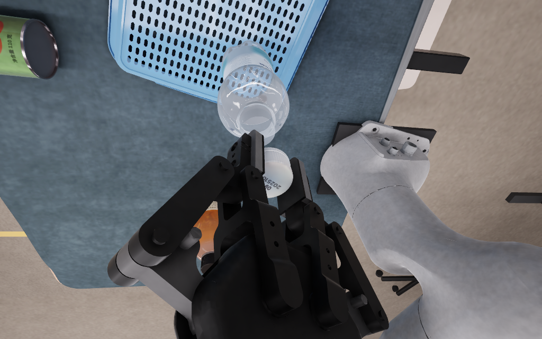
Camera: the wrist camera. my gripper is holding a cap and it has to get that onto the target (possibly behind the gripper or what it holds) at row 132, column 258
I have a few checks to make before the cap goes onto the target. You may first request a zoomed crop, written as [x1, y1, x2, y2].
[210, 90, 340, 220]
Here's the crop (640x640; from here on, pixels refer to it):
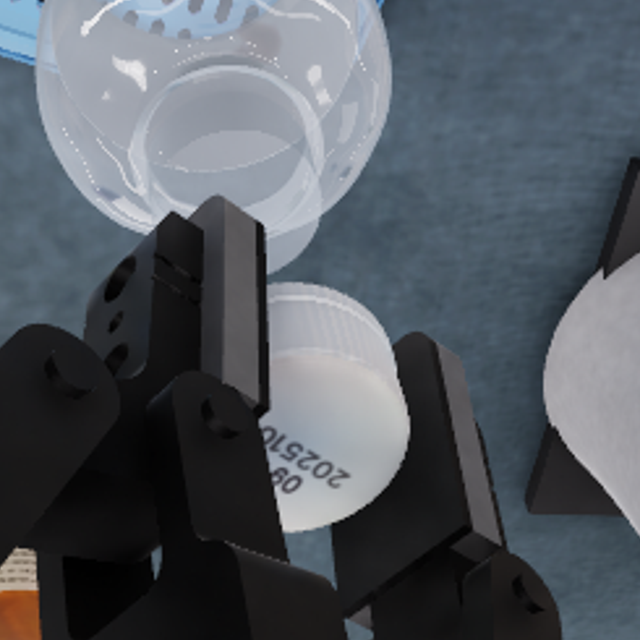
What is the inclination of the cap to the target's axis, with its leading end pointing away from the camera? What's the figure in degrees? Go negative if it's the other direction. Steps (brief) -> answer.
Leading end at (281, 379)
10 mm back along its center line: (291, 425)
If it were straight, that would be at (289, 426)
The difference has a component of 0.8 px nearer to the camera
At about 6.1 px/mm, that's 0.8 / 6.1 = 0.1 mm
Its back end leans asin(0.1 / 10) = 1° that way, so its leading end points further from the camera
So: +1
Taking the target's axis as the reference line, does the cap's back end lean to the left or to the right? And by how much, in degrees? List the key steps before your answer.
Leading end at (281, 379)
10 mm back along its center line: (291, 425)
If it were straight, that would be at (289, 426)
The difference has a component of 2.3 px to the right
At about 7.86 px/mm, that's 2.3 / 7.86 = 0.3 mm
Its back end leans asin(0.3 / 10) = 2° that way, so its leading end points to the left
So: Right, 2°
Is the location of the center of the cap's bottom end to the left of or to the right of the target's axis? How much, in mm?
Right, 1.9 mm
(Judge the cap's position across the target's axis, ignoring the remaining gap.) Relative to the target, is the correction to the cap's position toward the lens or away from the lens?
Toward the lens
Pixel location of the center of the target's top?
(236, 208)
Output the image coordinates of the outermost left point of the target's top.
(151, 223)
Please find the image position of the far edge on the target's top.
(249, 280)
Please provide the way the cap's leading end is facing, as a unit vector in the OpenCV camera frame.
[-0.15, -0.58, 0.80]
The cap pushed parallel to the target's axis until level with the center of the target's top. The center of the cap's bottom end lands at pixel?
(260, 268)
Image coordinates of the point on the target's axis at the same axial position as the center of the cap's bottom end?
(255, 316)
